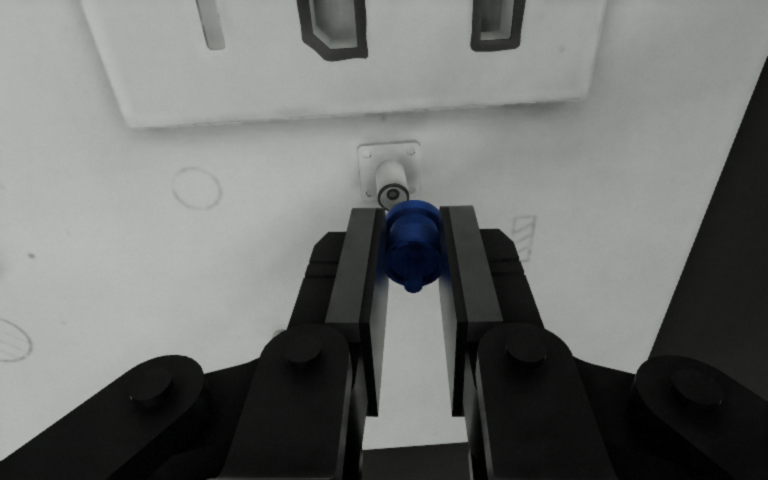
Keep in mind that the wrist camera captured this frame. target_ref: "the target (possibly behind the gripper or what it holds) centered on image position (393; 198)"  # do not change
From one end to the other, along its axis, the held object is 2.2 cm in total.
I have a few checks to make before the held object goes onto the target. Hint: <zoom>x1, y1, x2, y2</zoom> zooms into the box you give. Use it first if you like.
<zoom>330, 130, 510, 310</zoom>
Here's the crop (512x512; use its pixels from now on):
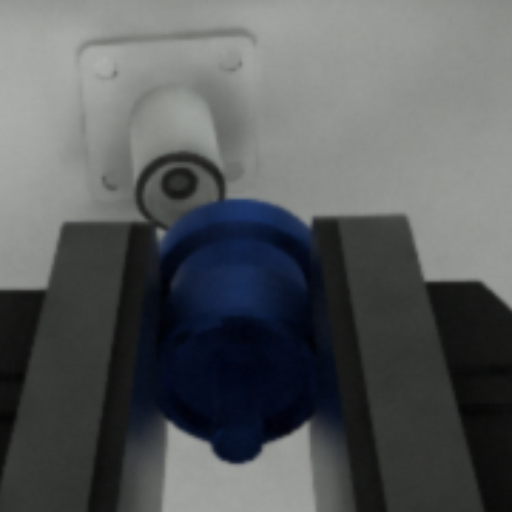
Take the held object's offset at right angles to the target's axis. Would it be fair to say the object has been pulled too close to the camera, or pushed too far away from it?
pushed
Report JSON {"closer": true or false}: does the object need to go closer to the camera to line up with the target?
{"closer": true}
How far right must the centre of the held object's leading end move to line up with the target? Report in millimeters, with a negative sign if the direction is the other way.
-3.9
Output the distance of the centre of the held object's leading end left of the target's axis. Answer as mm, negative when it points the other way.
-3.9
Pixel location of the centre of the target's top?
(180, 195)
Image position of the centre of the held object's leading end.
(238, 269)
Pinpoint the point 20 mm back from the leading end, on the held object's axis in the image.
(240, 425)
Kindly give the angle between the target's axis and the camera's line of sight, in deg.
29°
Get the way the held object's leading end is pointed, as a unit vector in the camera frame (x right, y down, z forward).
[0.05, -0.59, 0.81]
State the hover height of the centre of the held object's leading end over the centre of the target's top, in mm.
12.9 mm
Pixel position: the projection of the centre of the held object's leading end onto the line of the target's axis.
(191, 270)
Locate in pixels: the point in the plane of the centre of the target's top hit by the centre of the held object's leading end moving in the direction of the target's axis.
(224, 194)
